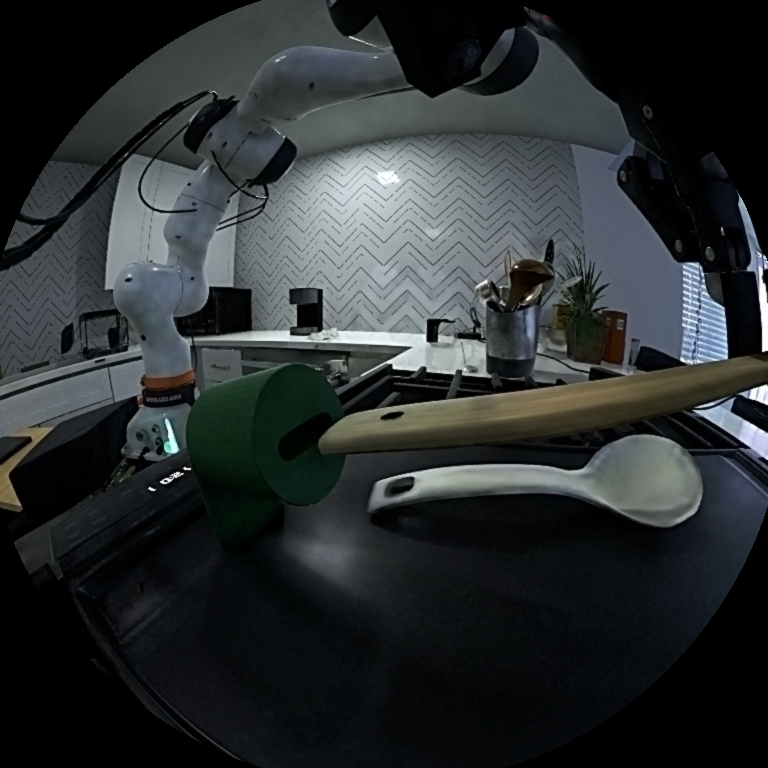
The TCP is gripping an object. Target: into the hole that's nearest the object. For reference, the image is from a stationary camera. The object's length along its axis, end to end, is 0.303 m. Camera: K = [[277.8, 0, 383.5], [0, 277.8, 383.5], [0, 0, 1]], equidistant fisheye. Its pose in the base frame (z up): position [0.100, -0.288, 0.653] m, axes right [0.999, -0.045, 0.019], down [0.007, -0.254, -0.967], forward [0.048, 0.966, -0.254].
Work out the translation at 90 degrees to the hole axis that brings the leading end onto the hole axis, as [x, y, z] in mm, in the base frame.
[0.0, 0.0, -0.1]
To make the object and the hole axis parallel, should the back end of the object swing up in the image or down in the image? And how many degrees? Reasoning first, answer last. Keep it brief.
Leading end at [337, 432]
50 mm back along its center line: [515, 411]
If it were straight, that would be at [516, 414]
The difference has a component of 2.8 px up in the image
At about 4.14 px/mm, that's 2.8 / 4.14 = 0.7 mm
Its back end leans asin(0.7 / 50) = 1° that way, so its leading end points down in the image
=> 1 degree down
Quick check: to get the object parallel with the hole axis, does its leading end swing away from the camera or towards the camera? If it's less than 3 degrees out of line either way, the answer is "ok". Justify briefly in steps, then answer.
If it were straight, the object would be seen about 55° from end-on
It's seen about 59° from end-on
Its back end leans 59 - 55 = 4° away from the camera, so its leading end points towards the camera
=> away
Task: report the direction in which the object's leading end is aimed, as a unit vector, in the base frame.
[-0.91, 0.34, -0.25]
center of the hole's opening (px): [308, 434]
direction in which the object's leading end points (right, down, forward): [-0.93, 0.15, 0.35]
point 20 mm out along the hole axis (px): [362, 430]
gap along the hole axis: 11.4 mm
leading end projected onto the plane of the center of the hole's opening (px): [308, 433]
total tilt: 4 degrees
